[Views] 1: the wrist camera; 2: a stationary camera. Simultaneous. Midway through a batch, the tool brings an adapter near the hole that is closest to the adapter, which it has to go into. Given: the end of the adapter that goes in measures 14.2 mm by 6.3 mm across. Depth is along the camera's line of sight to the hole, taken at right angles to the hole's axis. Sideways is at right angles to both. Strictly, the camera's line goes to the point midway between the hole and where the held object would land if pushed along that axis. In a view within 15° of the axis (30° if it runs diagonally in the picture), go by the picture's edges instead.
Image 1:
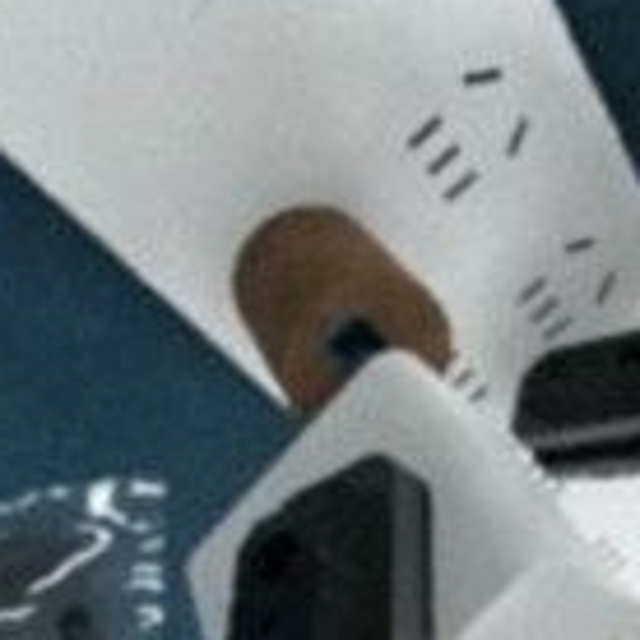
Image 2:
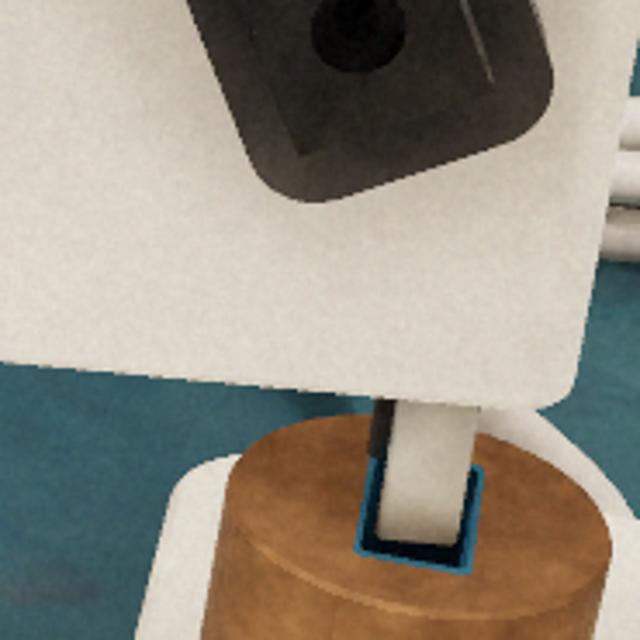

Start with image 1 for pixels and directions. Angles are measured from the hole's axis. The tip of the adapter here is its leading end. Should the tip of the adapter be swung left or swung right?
It should be swung left.
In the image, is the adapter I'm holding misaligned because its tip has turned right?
Yes
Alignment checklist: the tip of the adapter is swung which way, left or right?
right
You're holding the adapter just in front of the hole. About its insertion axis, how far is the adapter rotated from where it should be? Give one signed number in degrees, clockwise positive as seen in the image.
-8°
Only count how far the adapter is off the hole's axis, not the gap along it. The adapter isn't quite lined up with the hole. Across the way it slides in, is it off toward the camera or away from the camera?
away
